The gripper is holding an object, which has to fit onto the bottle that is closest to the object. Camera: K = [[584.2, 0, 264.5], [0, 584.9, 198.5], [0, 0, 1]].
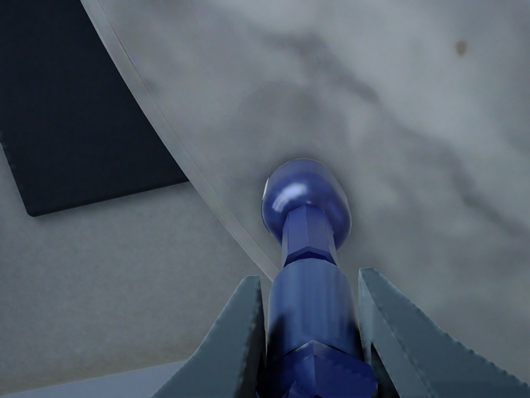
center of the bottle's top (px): (310, 273)
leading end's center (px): (310, 296)
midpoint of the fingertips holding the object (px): (309, 295)
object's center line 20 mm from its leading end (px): (313, 334)
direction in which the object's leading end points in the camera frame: [0.05, -0.24, 0.97]
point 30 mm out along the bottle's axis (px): (312, 328)
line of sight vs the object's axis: 23.7°
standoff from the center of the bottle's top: 15.4 mm
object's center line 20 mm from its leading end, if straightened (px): (312, 338)
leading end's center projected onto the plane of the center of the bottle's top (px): (309, 271)

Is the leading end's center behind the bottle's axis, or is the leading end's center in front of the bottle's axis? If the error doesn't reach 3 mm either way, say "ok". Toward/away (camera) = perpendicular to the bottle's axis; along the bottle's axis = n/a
ok

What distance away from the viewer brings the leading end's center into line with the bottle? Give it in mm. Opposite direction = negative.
0.5

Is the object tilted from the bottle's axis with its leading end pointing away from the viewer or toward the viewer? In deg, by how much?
away, 2.7°

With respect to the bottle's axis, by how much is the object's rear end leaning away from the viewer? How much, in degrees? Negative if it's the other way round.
-2.7

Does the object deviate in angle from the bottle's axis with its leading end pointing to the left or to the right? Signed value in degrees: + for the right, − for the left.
-0.6
